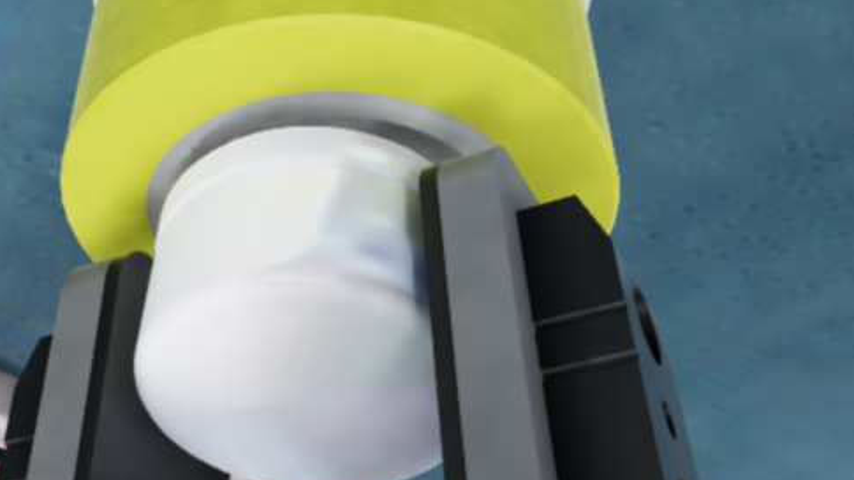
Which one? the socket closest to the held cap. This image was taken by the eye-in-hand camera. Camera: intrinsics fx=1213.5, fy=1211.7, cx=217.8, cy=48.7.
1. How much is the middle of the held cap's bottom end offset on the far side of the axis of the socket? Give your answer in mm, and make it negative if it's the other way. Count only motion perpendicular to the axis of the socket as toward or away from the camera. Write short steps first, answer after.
Leading end at (316, 233), socket at (333, 217)
Gap along the axis ≈ 5.4 mm
Pushed straight in, it lands at (317, 189)
Its miss has a component of 26.6 px toward the camera
Scale that way ≈ 6.05 px/mm
Offset = 26.6 / 6.05 = 4.4 mm
So: -4.4

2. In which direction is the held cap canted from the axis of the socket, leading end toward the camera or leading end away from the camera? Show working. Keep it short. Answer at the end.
If it were straight, the held cap would be seen about 54° from end-on
It's seen about 48° from end-on
Its rear end leans 54 - 48 = 6° toward the camera, so its leading end points away from the camera
So: away

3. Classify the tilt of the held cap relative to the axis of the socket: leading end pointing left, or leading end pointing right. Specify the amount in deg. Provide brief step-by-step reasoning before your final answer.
Leading end at (316, 233)
10 mm back along its center line: (311, 317)
If it were straight, that would be at (314, 323)
The difference has a component of 2.7 px left
At about 11.06 px/mm, that's 2.7 / 11.06 = 0.2 mm
Its rear end leans asin(0.2 / 10) = 1° that way, so its leading end points right
So: right, 1°
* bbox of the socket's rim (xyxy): [179, 115, 492, 301]
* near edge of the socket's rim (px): (336, 112)
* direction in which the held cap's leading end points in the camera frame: [0.10, -0.64, 0.76]
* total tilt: 6°
